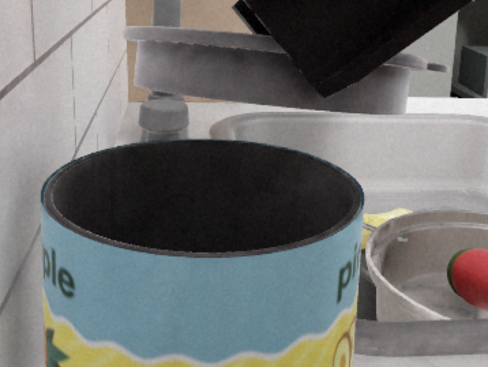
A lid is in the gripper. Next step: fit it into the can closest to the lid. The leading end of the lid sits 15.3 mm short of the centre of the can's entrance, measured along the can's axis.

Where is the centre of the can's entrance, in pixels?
(206, 184)

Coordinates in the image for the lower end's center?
(269, 98)

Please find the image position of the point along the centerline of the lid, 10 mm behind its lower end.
(274, 53)

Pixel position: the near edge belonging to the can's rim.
(194, 252)

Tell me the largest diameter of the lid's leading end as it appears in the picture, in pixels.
273 px

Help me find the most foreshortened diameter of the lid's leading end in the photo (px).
13 px

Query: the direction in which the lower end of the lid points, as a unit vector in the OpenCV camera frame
[-0.11, 0.99, 0.00]

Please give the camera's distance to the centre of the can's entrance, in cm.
13.6 cm

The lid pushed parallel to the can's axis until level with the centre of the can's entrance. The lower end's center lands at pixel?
(266, 164)

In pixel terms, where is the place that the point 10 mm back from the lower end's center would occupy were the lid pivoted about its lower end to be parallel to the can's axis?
(271, 54)

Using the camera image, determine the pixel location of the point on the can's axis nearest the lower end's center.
(208, 111)

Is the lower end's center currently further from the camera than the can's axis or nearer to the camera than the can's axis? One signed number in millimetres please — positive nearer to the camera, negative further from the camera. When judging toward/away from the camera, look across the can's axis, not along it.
-13.2

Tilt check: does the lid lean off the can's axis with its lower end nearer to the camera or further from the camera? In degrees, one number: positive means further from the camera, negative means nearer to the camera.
-10.5

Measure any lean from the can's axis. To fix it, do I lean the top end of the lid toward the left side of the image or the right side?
Left side

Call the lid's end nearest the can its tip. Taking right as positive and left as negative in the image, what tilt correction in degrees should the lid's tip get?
4.0°
